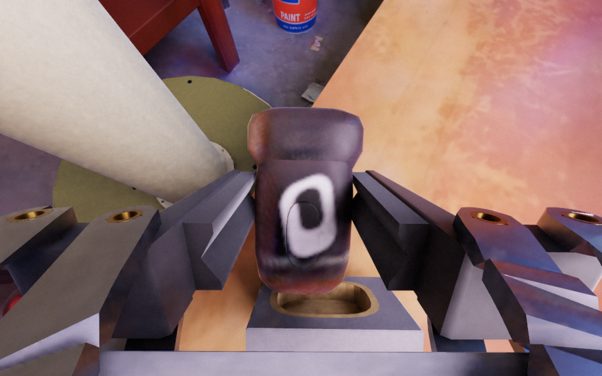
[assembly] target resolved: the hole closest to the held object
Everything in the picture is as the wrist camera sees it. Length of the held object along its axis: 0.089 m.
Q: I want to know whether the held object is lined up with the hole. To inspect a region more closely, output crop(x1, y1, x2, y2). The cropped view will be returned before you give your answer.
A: crop(140, 6, 510, 376)
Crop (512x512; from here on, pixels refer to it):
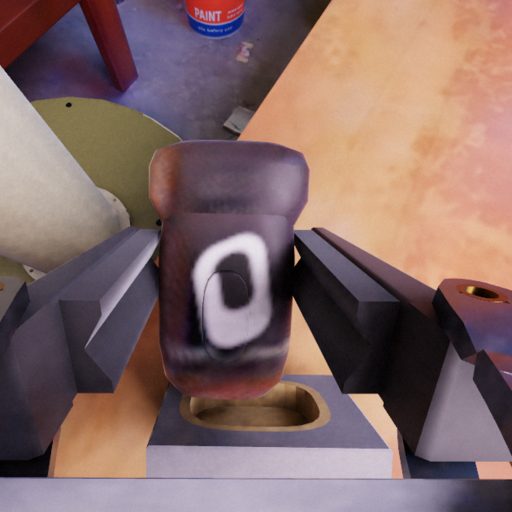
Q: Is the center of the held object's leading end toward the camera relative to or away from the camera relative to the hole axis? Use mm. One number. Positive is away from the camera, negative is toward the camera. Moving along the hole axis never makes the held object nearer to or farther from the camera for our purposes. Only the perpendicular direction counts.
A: +6
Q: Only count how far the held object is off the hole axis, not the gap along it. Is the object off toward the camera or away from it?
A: away
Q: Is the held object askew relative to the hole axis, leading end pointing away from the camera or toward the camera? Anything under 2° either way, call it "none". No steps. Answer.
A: none
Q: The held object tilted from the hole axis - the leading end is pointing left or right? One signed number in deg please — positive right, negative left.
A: -0.6
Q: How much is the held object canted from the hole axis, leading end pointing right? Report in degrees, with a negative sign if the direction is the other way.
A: -0.6
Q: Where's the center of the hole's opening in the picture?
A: [253, 401]
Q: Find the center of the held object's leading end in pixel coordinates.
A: [222, 388]
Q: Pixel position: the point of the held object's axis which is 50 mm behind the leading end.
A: [226, 258]
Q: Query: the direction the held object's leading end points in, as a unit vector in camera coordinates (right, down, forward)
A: [-0.03, 0.99, 0.10]
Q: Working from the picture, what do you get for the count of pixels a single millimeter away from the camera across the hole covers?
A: 1.7
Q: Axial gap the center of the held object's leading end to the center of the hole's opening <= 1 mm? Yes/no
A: yes
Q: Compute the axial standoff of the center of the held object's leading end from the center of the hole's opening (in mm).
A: 0 mm
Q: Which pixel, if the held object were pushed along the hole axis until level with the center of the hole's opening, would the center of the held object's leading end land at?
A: [222, 389]
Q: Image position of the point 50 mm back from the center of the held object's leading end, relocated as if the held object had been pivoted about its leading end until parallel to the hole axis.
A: [225, 258]
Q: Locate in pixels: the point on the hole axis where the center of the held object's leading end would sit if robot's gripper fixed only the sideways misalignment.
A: [253, 400]
